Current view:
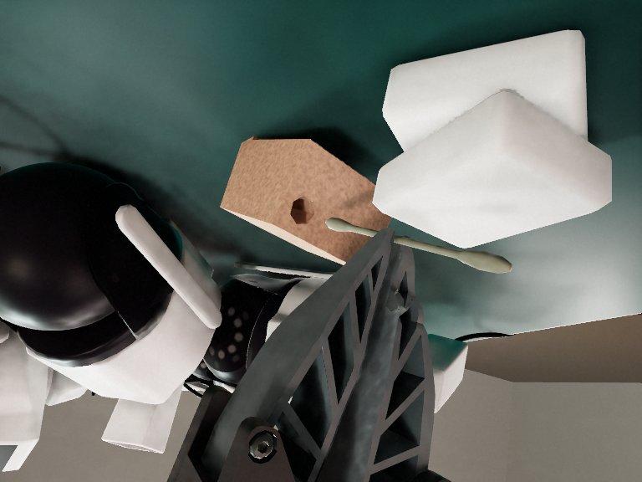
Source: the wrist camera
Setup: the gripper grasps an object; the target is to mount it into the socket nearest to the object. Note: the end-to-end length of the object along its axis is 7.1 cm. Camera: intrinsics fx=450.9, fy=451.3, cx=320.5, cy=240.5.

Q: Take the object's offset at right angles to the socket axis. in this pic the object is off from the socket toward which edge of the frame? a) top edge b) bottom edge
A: b

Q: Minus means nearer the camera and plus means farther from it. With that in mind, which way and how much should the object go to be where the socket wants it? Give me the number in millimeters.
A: -5.8 mm

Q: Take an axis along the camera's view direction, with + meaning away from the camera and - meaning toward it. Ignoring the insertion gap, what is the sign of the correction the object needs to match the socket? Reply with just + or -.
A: -

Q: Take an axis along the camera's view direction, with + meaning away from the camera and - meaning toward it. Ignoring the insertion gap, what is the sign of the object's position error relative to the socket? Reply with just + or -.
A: +
